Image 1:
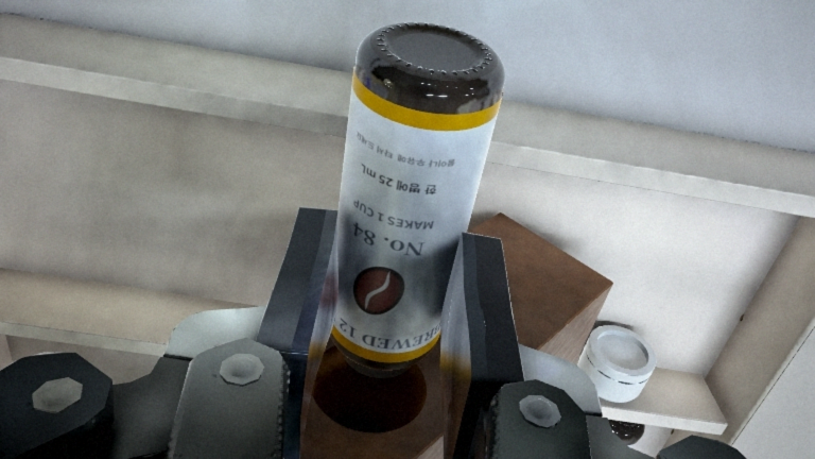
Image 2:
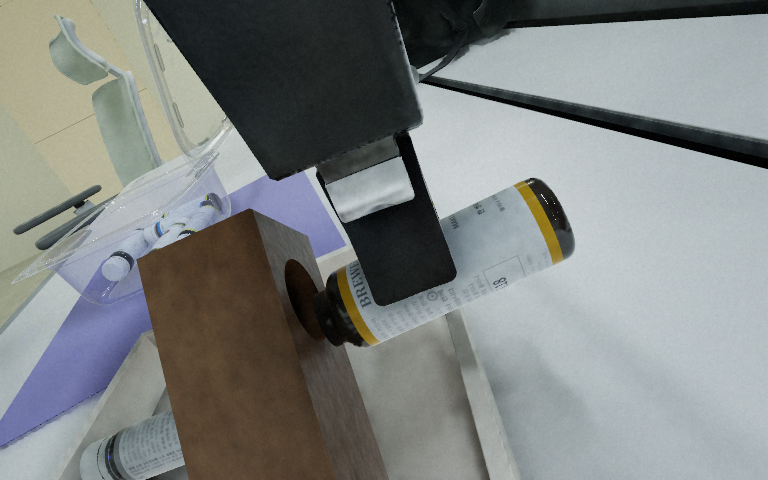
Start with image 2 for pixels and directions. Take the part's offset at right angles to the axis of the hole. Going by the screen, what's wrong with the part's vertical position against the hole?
It's low
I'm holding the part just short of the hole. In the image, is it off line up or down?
down
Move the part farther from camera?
No
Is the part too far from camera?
Yes
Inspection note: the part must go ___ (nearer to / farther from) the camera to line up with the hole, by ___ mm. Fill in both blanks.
Nearer to, 2.8 mm
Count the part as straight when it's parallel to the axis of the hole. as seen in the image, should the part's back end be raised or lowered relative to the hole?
it should be lowered.
